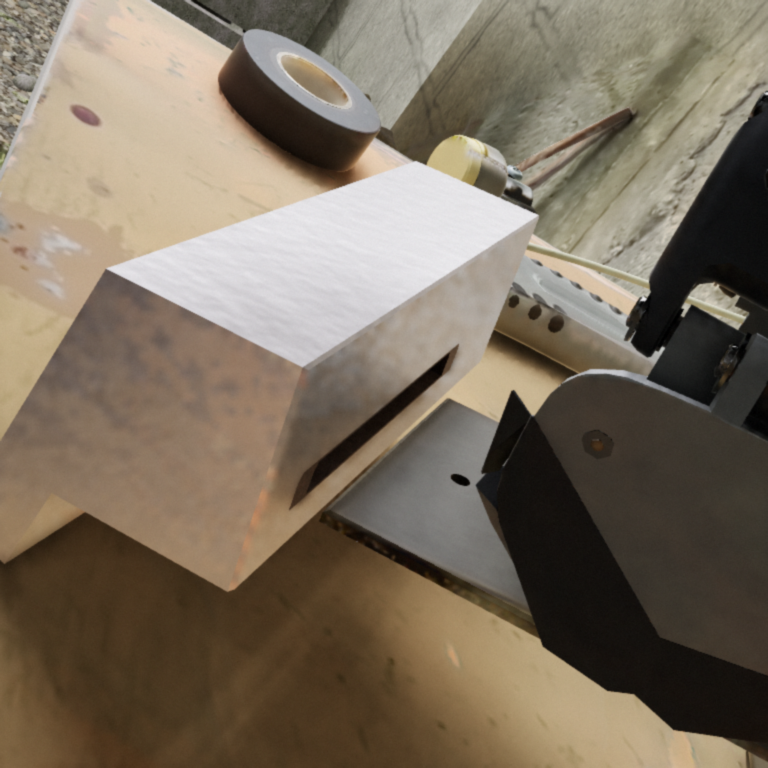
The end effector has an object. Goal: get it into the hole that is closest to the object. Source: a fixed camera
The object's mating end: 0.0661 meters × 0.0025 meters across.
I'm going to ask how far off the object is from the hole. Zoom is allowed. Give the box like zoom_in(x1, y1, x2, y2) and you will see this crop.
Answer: zoom_in(210, 250, 550, 590)
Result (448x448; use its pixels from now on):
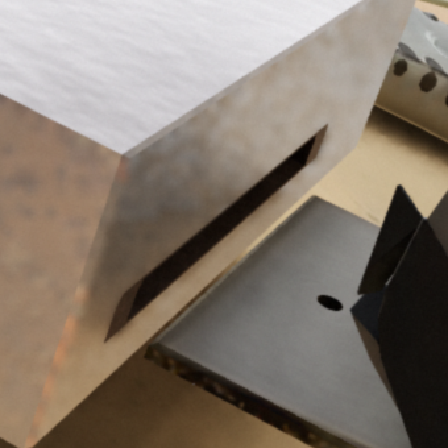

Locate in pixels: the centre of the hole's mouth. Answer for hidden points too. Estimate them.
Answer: [234, 215]

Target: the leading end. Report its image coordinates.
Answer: [238, 263]

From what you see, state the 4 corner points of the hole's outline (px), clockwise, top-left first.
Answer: [140, 281], [317, 133], [305, 165], [126, 321]

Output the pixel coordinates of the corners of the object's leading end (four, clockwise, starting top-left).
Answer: [147, 340], [313, 191], [308, 204], [141, 356]

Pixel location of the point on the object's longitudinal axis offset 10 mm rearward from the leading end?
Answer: [299, 294]

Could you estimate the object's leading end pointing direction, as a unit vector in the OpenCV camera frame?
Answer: [-0.87, -0.44, 0.23]

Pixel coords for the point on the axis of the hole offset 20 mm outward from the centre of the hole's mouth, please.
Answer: [356, 276]

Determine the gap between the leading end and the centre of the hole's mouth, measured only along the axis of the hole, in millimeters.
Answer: 3.8 mm

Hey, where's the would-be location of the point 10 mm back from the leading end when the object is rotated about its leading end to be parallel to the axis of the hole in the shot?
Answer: [299, 294]

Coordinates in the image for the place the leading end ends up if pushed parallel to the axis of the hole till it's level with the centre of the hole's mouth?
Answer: [215, 251]

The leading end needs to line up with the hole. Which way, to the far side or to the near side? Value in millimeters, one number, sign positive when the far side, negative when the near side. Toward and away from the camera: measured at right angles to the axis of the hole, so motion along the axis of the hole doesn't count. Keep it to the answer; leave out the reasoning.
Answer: 0.2

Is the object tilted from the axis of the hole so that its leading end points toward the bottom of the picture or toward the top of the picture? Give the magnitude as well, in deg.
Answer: Up, 0.2°

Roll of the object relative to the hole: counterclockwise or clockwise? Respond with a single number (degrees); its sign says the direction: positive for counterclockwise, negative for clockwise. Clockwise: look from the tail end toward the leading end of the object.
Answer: -0.9
